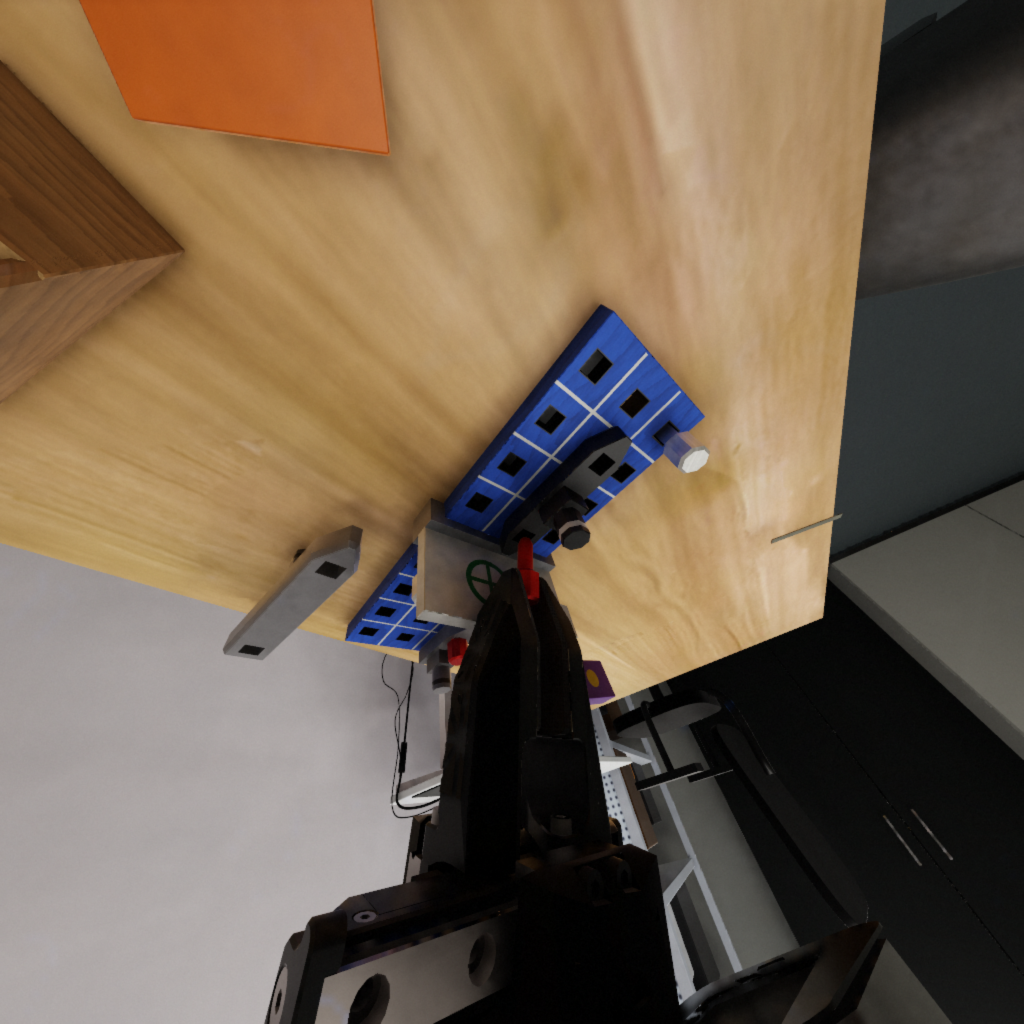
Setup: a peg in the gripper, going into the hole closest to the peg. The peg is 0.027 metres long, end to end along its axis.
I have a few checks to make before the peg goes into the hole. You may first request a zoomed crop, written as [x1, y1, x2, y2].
[460, 510, 560, 610]
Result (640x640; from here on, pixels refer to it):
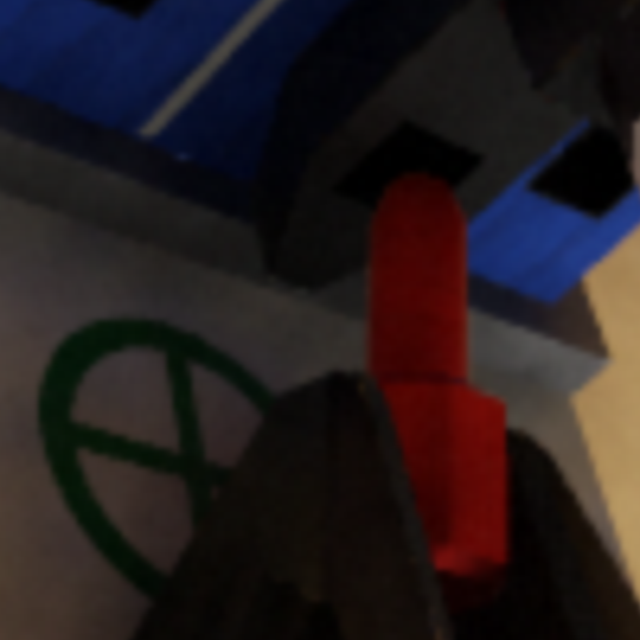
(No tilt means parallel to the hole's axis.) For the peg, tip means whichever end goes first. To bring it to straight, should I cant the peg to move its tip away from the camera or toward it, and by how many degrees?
Tip away from the camera, 12°
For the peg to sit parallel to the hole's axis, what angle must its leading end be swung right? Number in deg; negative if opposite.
-15
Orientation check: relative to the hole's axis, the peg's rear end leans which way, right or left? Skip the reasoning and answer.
Left
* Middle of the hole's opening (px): (409, 174)
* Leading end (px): (419, 186)
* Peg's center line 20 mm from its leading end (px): (415, 478)
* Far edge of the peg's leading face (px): (426, 204)
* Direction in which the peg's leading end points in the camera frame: [0.03, -0.84, 0.54]
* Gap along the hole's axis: 0.16 cm
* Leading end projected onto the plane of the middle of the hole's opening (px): (413, 168)
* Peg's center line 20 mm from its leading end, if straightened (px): (492, 434)
